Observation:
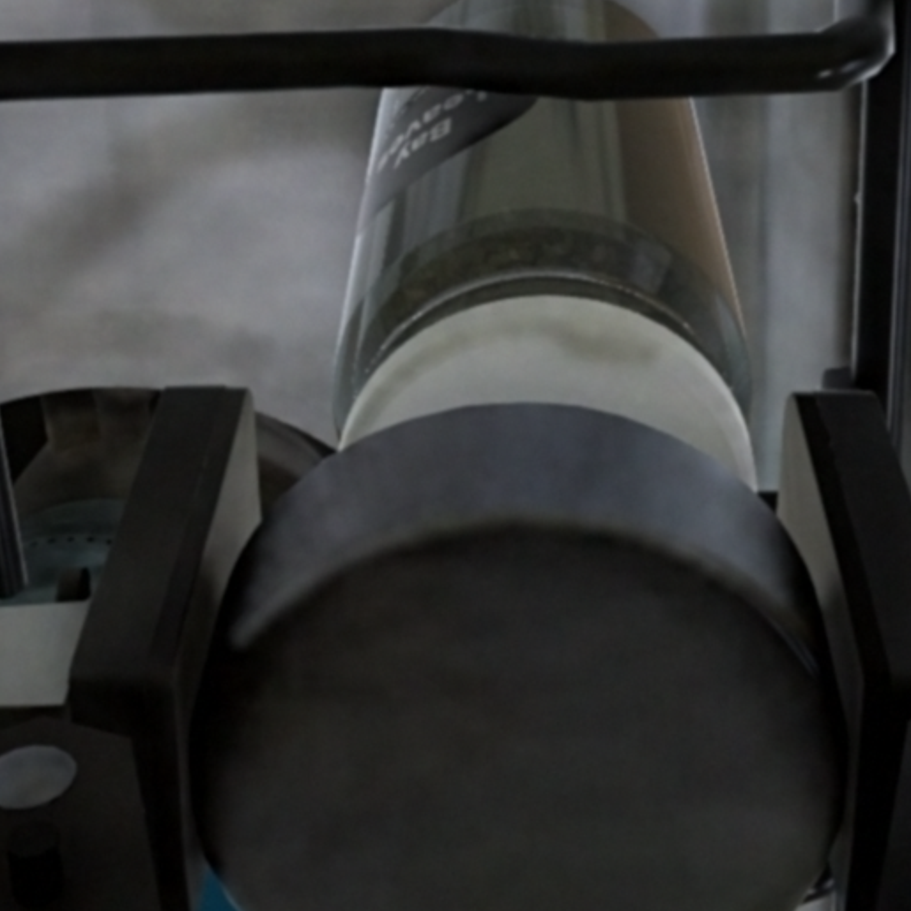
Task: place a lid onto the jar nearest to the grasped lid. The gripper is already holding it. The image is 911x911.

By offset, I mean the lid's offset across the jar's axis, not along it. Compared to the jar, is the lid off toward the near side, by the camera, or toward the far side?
Toward the near side, 12.2 mm.
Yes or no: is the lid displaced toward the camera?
Yes
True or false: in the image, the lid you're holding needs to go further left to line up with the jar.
False
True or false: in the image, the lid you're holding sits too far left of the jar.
True
